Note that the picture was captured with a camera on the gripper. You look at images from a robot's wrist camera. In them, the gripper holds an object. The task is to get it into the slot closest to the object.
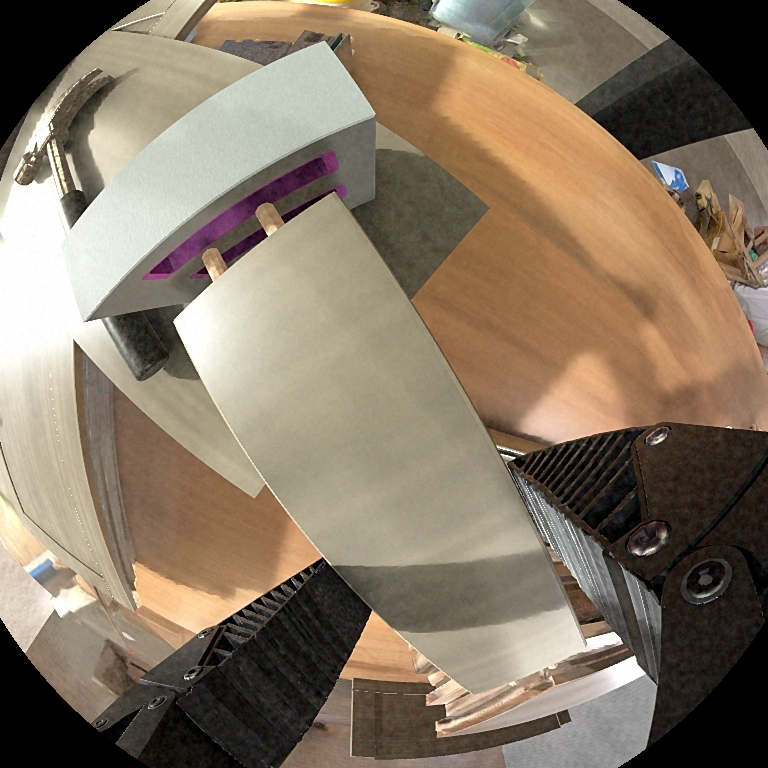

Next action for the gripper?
Tilt the object's rear end 3 degrees left and 13 degrees farther from the camera, pivoting on its leading end. Shift the object 0.9 mm right. Then push it straight in.
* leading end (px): (235, 230)
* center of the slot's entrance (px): (232, 217)
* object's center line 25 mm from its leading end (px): (270, 293)
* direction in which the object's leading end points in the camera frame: [-0.53, -0.85, -0.08]
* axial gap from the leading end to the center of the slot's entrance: 4.2 mm
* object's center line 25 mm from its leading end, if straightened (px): (268, 299)
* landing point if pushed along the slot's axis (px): (230, 219)
